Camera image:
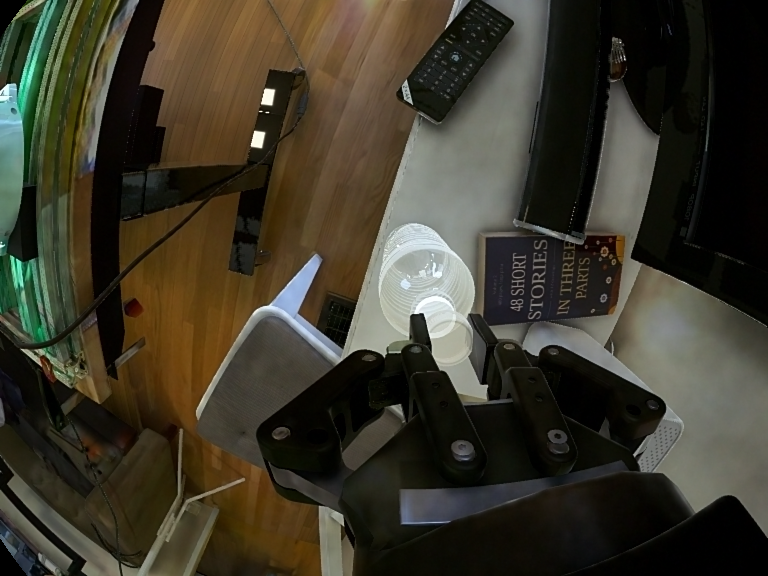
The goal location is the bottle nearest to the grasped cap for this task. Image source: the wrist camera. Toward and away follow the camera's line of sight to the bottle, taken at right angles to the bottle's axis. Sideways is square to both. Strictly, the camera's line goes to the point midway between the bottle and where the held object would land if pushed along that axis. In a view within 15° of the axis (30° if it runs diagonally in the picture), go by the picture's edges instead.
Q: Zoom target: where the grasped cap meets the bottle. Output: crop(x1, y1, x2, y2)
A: crop(390, 270, 500, 380)
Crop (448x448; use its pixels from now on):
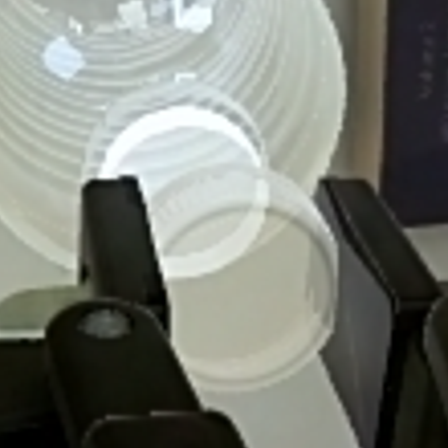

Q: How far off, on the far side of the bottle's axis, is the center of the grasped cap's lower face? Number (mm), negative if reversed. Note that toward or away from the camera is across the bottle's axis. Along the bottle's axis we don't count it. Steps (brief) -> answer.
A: Leading end at x=225, y=265, bottle at x=185, y=203
Gap along the axis ≈ 3.4 mm
Pushed straight on, it lands at x=221, y=253
Its miss has a component of 58.8 px away from the camera
Scale that way ≈ 6.81 px/mm
Offset = 58.8 / 6.81 = 8.6 mm
Final answer: 8.6

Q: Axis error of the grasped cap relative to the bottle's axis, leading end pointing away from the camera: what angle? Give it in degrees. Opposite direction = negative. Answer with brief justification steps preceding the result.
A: If it were straight, the grasped cap would be seen about 28° from end-on
It's seen about 23° from end-on
Its tail end leans 28 - 23 = 5° toward the camera, so its leading end points away from the camera
Final answer: 5

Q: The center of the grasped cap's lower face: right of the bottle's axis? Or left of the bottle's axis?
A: right
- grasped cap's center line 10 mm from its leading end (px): x=239, y=293
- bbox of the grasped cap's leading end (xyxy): [120, 162, 328, 361]
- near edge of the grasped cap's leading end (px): x=194, y=168
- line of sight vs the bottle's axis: 25°
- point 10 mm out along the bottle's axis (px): x=195, y=236
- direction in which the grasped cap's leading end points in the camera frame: [0.01, -0.21, 0.98]
